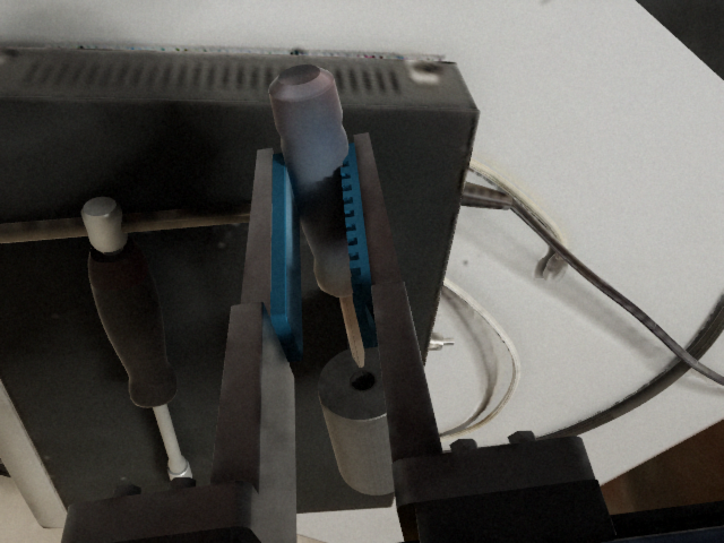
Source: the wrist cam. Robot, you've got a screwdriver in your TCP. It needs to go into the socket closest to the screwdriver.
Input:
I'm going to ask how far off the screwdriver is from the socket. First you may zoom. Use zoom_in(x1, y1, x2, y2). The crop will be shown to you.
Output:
zoom_in(310, 300, 430, 420)
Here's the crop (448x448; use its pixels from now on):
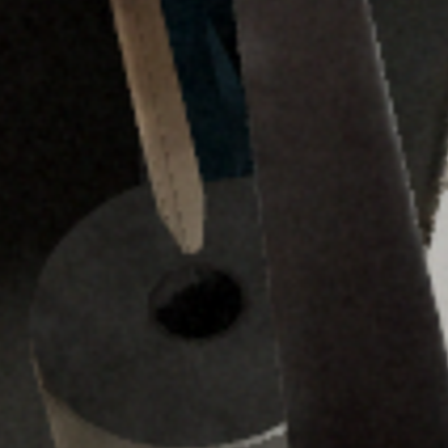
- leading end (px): (191, 247)
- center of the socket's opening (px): (198, 302)
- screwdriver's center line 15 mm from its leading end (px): (166, 134)
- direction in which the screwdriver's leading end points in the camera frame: [0.13, 0.71, 0.69]
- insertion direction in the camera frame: [0.12, 0.73, 0.67]
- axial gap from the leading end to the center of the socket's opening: 4.7 mm
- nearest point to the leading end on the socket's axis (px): (192, 268)
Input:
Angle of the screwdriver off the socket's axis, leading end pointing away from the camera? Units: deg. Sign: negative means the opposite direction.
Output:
1
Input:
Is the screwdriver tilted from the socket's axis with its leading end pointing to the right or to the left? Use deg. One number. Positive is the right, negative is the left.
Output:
1
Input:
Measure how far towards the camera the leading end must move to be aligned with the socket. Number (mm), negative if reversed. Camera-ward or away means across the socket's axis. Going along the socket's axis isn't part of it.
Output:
2.3
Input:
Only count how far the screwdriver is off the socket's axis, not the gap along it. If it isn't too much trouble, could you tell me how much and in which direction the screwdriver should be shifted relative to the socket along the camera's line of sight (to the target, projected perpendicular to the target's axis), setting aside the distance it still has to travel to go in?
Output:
2.3 mm toward the camera
